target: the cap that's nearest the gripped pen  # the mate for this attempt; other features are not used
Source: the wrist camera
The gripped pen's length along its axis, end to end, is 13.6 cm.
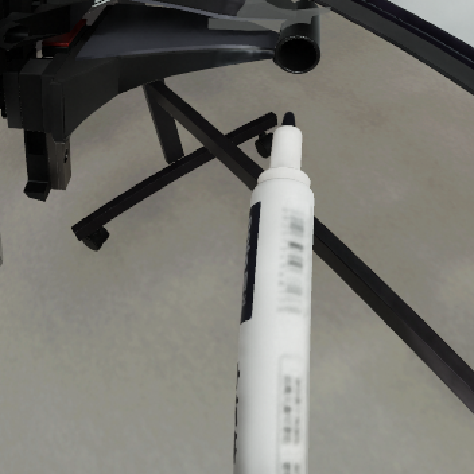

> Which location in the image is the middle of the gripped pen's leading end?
(289, 112)
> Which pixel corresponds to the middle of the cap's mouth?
(297, 55)
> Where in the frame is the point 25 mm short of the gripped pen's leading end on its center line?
(283, 189)
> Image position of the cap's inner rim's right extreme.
(316, 57)
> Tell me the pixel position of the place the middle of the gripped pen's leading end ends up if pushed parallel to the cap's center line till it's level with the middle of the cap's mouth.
(297, 59)
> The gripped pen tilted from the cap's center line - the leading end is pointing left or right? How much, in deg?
2 degrees left
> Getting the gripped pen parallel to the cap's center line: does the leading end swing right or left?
right
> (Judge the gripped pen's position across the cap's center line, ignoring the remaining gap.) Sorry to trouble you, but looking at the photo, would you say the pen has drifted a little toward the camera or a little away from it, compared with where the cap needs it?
away
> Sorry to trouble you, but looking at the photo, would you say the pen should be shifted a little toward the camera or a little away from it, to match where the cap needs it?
toward
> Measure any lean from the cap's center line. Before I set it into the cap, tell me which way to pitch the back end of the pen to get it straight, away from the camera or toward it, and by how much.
Toward the camera by 15°
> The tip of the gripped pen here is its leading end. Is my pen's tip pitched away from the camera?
No.
